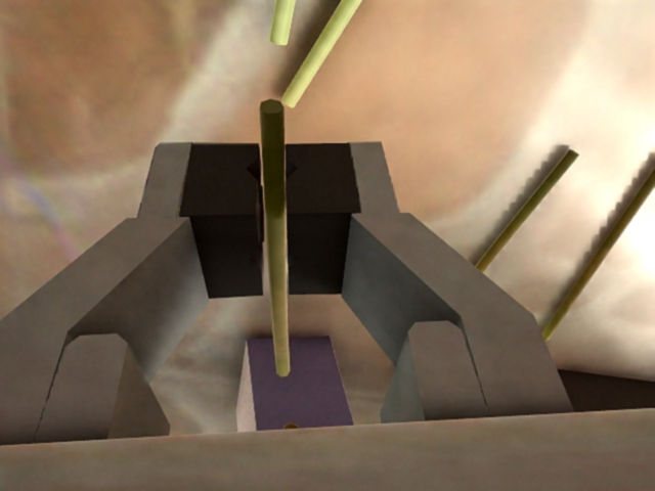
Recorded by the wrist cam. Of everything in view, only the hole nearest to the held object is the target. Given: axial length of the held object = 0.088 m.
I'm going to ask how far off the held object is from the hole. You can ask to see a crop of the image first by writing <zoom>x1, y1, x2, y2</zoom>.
<zoom>180, 280, 370, 470</zoom>
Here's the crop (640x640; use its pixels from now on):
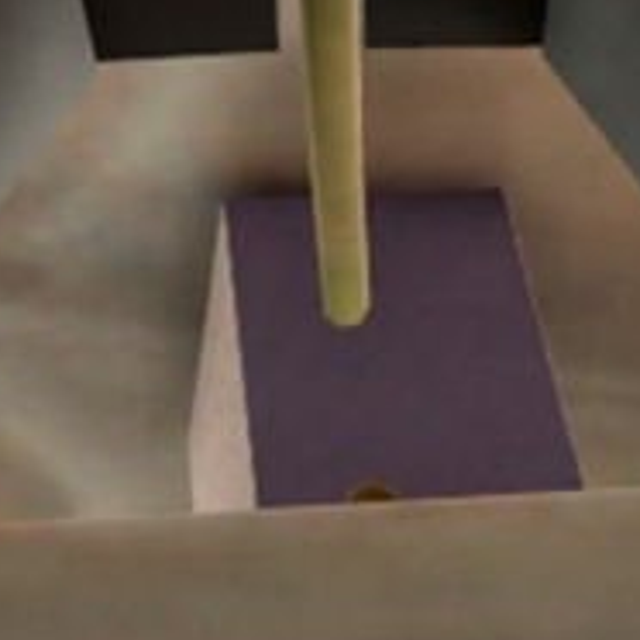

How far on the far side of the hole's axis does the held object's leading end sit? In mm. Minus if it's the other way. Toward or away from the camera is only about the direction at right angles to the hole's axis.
-2.3

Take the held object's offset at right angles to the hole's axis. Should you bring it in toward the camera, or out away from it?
Out away from it

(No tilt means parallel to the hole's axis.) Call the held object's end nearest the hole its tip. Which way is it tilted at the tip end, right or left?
right

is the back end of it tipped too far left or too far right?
left
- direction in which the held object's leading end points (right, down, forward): [-0.05, 0.62, 0.78]
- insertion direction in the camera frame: [-0.20, 0.77, 0.61]
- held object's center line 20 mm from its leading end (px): (341, 193)
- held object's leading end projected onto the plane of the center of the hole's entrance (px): (299, 510)
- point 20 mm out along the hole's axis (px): (407, 389)
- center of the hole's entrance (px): (374, 507)
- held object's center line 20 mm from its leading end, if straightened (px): (382, 147)
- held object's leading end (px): (346, 306)

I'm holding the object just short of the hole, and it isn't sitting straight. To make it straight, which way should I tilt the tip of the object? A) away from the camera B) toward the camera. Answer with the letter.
B

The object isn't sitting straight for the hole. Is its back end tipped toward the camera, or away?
Toward
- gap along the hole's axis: 32.5 mm
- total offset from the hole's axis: 7.3 mm
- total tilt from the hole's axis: 15 deg
